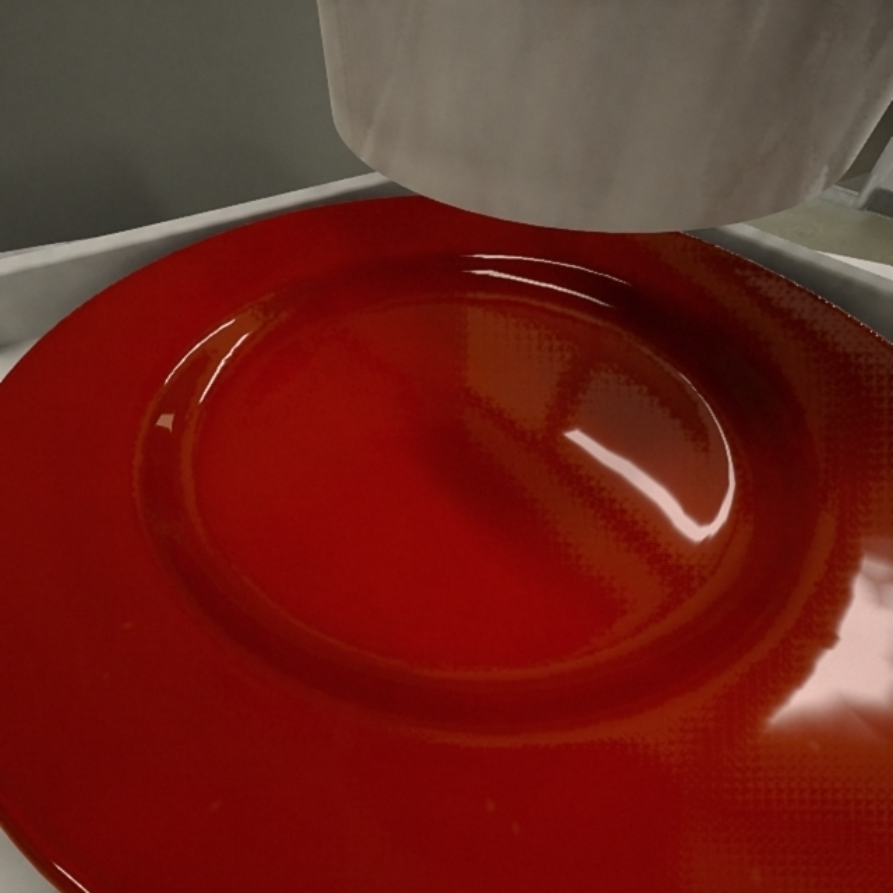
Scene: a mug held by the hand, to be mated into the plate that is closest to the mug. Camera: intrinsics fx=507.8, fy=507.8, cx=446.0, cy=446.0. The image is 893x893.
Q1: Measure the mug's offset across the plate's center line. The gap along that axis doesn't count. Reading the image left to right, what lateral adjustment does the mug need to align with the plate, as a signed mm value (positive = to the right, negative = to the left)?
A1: -21.1 mm
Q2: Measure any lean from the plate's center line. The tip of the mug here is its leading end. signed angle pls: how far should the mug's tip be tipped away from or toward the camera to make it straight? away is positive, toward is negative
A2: -7°
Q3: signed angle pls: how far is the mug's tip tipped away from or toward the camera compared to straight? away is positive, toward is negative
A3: +7°
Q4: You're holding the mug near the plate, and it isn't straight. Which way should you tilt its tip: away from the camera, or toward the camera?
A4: toward
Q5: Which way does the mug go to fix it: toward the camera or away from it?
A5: Away from the camera, 22.9 mm.
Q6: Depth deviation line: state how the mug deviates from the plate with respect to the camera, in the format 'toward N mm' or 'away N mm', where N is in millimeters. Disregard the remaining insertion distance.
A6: toward 22.9 mm
